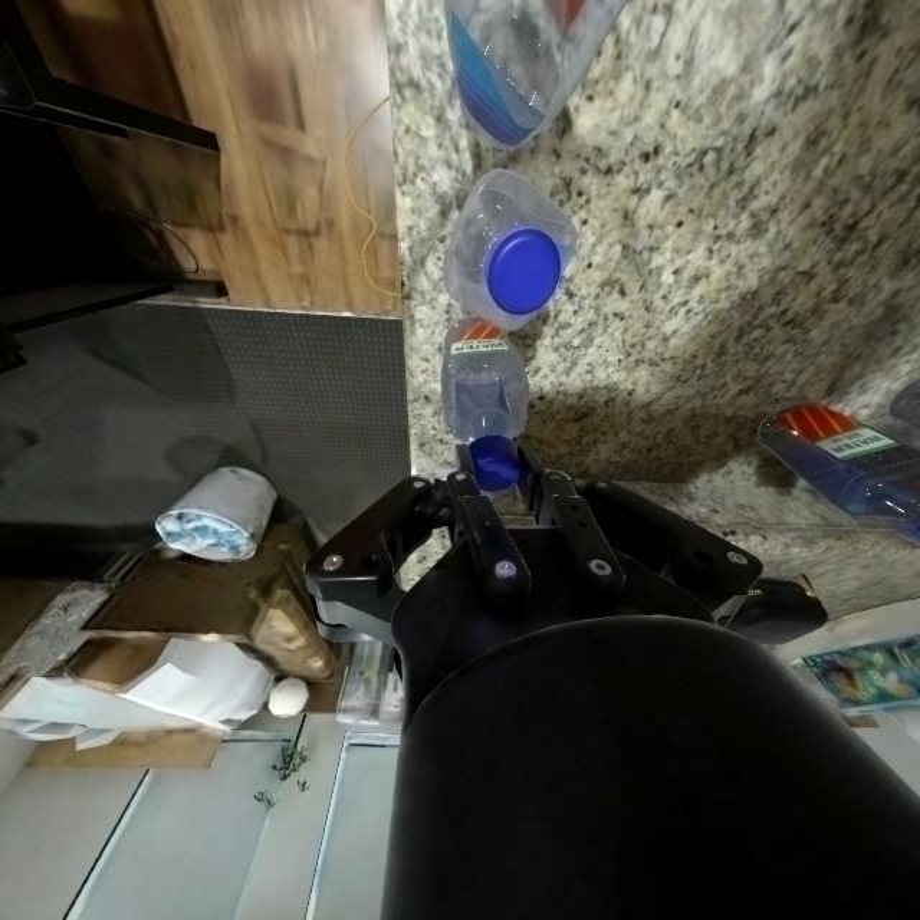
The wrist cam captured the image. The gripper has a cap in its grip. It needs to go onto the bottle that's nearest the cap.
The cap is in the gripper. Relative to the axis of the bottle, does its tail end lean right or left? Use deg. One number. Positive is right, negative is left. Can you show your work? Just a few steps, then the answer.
Leading end at (490, 454)
10 mm back along its center line: (492, 466)
If it were straight, that would be at (492, 465)
The difference has a component of 0.3 px right
At about 1.76 px/mm, that's 0.3 / 1.76 = 0.2 mm
Its tail end leans asin(0.2 / 10) = 1° that way, so its leading end points left
Answer: 1

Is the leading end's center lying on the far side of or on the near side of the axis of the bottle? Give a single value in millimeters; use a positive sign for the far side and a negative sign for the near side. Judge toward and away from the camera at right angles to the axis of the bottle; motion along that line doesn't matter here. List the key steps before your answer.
Leading end at (490, 454), bottle at (492, 442)
Gap along the axis ≈ 11.8 mm
Pushed straight on, it lands at (488, 442)
Its miss has a component of 0.0 px to the far side
Scale that way ≈ 1.27 px/mm
Offset = 0.0 / 1.27 = 0.0 mm
Answer: 0.0

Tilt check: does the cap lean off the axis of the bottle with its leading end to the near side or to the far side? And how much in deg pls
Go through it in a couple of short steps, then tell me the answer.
If it were straight, the cap would be seen about 40° from end-on
It's seen about 44° from end-on
Its tail end leans 44 - 40 = 4° to the far side, so its leading end points to the near side
Answer: 4° to the near side

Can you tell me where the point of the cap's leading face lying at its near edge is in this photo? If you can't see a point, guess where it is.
(487, 434)

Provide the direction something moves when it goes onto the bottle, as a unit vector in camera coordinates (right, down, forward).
[-0.01, -0.65, 0.76]

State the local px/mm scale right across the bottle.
1.6
